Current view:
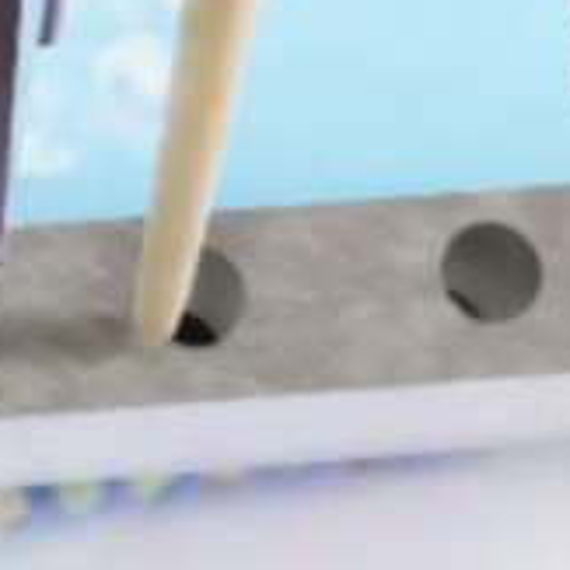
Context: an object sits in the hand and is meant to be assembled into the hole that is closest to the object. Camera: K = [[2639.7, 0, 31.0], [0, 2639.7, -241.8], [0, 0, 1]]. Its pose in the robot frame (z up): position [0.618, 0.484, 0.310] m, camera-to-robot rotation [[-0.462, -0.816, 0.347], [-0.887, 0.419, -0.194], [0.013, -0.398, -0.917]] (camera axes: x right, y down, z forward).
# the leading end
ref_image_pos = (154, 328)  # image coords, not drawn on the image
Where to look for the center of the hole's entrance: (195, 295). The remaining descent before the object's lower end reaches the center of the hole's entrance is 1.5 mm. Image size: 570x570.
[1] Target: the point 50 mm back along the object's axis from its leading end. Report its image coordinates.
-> (187, 139)
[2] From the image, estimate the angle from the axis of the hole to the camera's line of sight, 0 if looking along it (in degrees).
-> 13°
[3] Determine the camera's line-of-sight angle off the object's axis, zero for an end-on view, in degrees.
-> 19°
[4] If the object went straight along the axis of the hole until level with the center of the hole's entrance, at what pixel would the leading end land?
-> (153, 331)
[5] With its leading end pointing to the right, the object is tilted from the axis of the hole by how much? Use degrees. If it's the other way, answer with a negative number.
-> 0
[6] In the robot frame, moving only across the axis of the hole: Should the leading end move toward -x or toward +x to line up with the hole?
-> +x
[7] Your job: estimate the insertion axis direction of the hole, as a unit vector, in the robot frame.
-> [0.00, 0.00, -1.00]
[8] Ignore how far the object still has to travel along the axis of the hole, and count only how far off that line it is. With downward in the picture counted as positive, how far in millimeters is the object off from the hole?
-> +4 mm
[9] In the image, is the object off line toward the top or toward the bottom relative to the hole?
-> Toward the bottom
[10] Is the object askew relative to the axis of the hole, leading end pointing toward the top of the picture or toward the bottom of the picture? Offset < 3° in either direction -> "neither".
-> down
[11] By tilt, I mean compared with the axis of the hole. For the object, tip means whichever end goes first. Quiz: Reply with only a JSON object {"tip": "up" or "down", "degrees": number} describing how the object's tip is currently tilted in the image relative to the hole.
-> {"tip": "down", "degrees": 7}
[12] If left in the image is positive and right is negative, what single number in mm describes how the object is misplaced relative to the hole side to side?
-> +4 mm
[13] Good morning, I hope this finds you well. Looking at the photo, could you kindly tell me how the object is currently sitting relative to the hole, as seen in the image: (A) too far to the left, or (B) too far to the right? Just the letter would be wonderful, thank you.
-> A
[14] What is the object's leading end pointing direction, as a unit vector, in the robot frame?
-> [-0.11, 0.06, -0.99]
